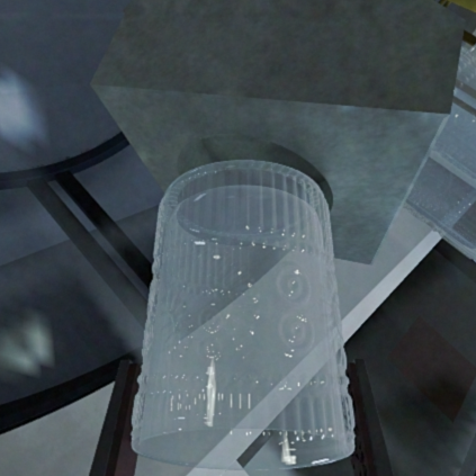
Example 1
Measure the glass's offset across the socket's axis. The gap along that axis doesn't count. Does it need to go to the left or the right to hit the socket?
right
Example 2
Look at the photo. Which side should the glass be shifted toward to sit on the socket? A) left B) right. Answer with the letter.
B
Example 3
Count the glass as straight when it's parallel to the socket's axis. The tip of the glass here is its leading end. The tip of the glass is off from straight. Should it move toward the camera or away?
toward
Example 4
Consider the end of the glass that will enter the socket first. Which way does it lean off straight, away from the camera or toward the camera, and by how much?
Away from the camera, 2°
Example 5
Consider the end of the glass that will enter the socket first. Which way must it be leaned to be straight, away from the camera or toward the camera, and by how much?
Toward the camera, 2°
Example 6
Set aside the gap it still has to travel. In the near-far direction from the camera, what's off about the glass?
It's too near the camera.
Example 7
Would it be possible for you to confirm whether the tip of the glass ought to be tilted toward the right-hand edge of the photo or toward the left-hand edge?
It ought to be tilted toward the right-hand edge.
